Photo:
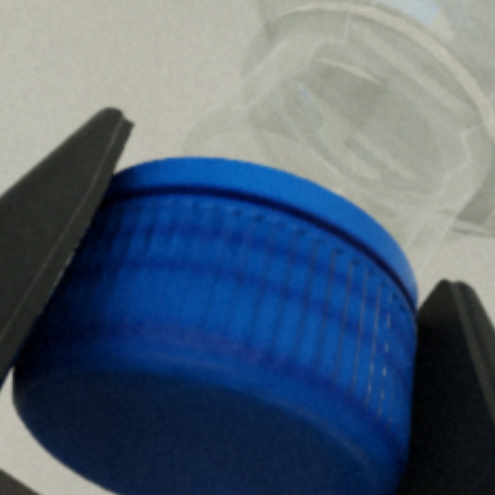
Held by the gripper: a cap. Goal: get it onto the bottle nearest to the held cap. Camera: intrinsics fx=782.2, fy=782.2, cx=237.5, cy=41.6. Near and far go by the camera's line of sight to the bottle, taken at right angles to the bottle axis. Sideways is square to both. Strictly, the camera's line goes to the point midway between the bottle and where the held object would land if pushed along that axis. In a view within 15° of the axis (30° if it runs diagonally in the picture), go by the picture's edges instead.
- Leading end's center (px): [240, 273]
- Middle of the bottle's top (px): [284, 223]
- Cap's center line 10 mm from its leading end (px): [214, 377]
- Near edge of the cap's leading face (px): [310, 179]
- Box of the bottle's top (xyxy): [178, 109, 408, 327]
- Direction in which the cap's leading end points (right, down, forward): [0.21, -0.64, 0.74]
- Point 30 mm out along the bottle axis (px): [67, 483]
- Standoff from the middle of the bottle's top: 8 mm
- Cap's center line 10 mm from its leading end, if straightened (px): [172, 354]
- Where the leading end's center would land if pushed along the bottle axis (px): [284, 220]

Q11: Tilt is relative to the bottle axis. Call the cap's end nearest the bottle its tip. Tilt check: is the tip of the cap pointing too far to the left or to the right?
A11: left
